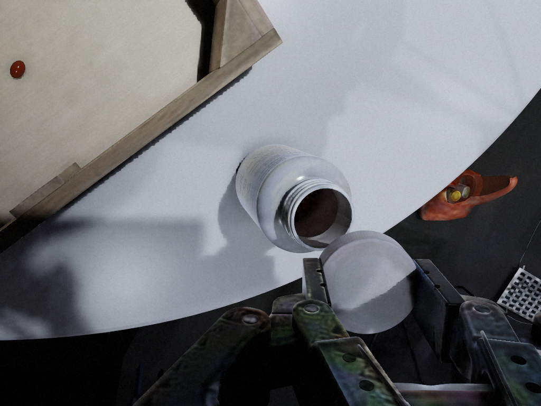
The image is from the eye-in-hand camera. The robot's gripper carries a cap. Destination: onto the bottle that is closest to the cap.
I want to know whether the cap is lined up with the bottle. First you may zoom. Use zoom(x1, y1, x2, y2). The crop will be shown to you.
zoom(250, 150, 460, 360)
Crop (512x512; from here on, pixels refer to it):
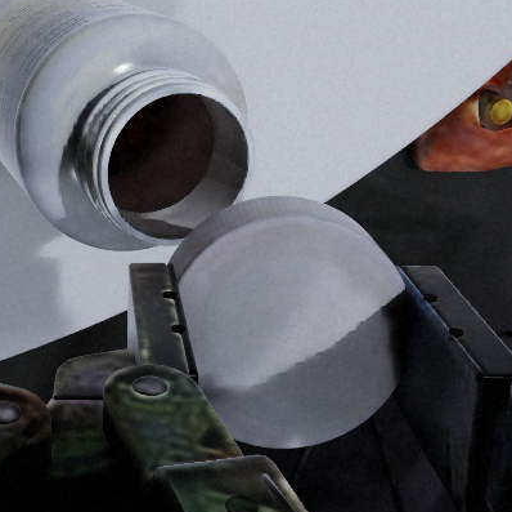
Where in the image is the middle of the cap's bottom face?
(274, 309)
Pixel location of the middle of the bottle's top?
(179, 167)
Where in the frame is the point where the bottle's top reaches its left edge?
(98, 174)
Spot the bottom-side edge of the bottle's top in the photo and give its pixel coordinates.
(176, 247)
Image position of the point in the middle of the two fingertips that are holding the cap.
(275, 318)
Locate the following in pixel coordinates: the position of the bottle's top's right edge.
(256, 161)
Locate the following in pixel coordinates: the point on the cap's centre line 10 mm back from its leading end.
(287, 334)
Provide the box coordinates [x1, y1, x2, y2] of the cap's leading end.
[156, 195, 393, 417]
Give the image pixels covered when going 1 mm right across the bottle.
4.5
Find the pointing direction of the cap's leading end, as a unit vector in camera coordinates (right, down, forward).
[0.01, -0.21, 0.98]
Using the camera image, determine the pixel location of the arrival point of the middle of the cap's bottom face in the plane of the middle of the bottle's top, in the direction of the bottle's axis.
(176, 225)
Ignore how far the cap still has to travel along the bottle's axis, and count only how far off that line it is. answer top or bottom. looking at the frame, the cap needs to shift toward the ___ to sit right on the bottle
top
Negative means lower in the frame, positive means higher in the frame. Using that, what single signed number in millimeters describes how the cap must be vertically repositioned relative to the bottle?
+13 mm
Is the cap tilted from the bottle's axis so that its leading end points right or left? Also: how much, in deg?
Right, 16 degrees
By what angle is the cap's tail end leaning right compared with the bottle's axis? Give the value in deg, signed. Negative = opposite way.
-16
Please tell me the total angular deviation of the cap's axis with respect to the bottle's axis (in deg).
16 degrees
